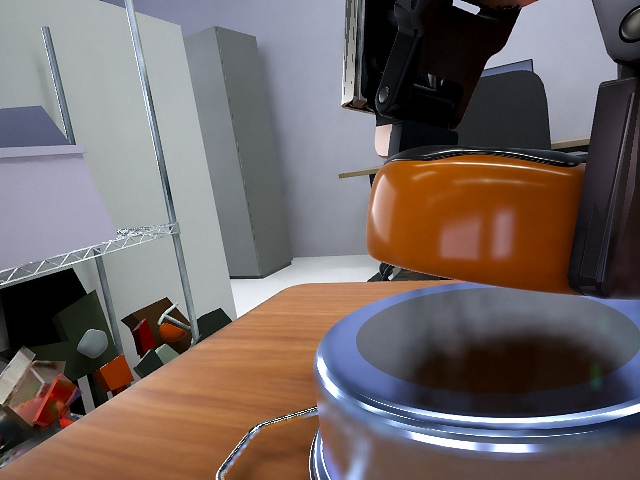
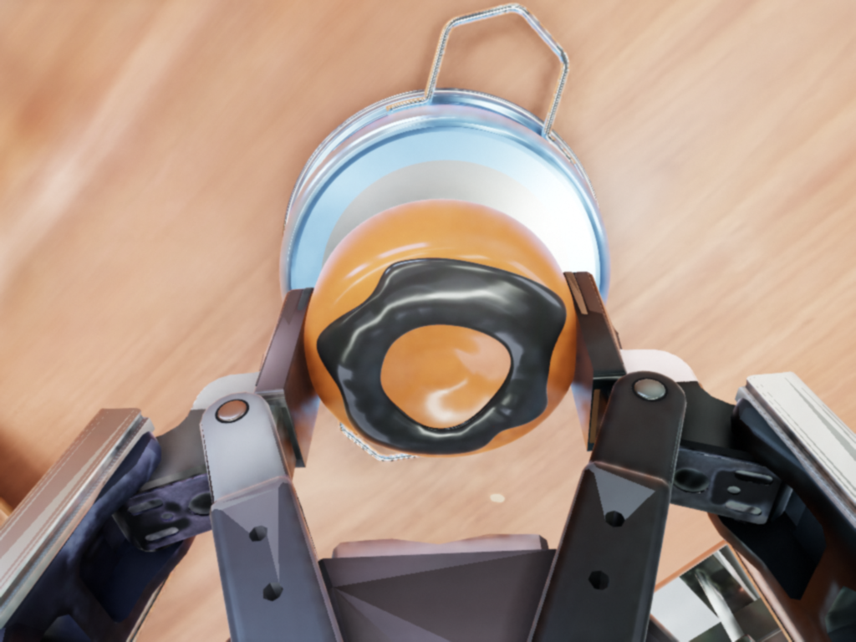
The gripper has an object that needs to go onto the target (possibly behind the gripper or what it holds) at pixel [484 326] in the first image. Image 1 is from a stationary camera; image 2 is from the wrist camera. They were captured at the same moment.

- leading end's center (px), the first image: [484, 271]
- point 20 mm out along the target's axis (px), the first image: [477, 250]
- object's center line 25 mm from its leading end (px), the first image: [498, 169]
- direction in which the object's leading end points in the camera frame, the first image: [-0.12, 0.99, 0.08]
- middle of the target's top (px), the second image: [445, 288]
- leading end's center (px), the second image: [440, 307]
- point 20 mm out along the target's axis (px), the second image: [447, 313]
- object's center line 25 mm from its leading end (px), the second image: [441, 375]
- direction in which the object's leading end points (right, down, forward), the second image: [0.01, -0.59, 0.81]
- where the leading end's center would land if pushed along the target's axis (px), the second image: [439, 289]
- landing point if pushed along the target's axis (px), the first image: [489, 328]
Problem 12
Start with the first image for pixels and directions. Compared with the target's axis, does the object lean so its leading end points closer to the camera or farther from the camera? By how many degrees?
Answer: closer, 10°
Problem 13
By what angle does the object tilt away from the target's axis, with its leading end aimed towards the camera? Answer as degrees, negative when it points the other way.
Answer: 10
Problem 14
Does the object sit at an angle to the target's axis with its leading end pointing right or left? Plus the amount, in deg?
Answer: left, 13°
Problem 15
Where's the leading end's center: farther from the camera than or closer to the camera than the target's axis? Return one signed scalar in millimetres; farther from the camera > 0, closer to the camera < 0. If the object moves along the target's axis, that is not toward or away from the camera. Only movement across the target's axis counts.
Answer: -0.9
